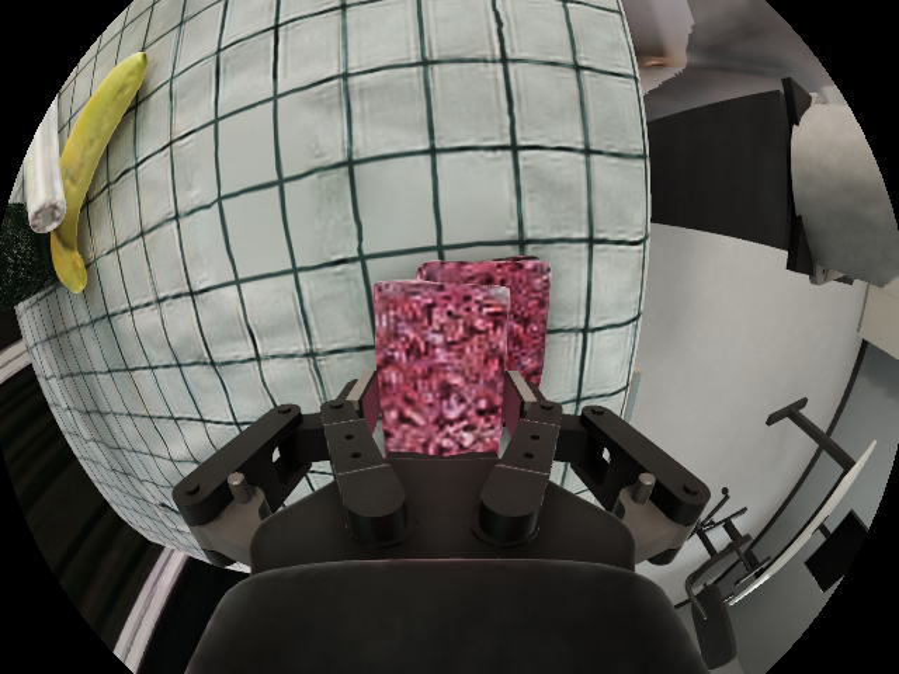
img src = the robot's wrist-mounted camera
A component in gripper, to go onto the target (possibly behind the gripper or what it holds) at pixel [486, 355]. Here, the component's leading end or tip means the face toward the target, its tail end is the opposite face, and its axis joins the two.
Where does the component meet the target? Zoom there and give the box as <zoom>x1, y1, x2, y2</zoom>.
<zoom>270, 160, 660, 550</zoom>
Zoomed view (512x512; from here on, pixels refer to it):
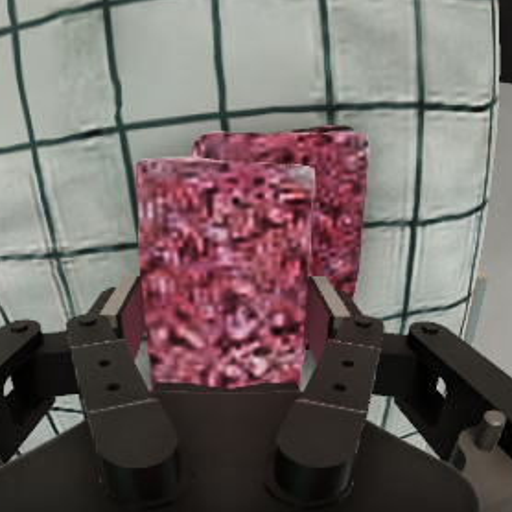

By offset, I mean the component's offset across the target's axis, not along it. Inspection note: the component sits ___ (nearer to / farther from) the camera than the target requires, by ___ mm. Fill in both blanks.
Farther from, 7.1 mm

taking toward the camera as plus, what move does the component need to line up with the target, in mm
+7.1 mm

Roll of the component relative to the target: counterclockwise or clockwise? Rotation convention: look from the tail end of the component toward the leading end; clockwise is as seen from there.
clockwise

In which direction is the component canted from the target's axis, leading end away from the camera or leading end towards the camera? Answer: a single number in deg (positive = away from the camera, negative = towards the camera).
+8

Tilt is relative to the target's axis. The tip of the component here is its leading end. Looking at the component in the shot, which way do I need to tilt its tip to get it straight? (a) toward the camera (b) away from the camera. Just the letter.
a

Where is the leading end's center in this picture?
(224, 292)

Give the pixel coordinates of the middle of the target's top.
(284, 256)

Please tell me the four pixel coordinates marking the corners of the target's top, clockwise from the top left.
(197, 133), (372, 133), (348, 349), (209, 356)

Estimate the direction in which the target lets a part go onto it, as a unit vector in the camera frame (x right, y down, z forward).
[-0.03, -0.38, 0.92]

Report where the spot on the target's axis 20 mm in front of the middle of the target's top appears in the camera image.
(292, 282)

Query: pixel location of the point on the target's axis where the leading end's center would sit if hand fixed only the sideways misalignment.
(287, 265)

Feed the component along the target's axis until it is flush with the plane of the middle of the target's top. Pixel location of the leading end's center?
(224, 283)

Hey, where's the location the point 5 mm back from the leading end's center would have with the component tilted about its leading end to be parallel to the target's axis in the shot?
(225, 300)
